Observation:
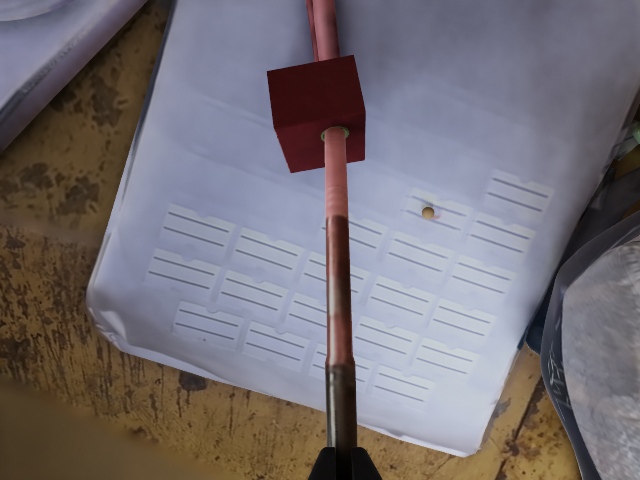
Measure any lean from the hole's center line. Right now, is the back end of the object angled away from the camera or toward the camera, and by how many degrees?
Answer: Toward the camera, 2 degrees
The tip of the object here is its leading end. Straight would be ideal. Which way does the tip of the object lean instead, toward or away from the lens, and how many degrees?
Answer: Away from the lens, 2°
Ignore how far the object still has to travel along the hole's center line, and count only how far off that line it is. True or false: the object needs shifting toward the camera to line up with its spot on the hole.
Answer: False
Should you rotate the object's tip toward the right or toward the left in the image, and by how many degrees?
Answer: Toward the left, 8°
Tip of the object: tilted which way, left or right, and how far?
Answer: 8° to the right
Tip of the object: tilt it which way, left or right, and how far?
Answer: 8° to the left
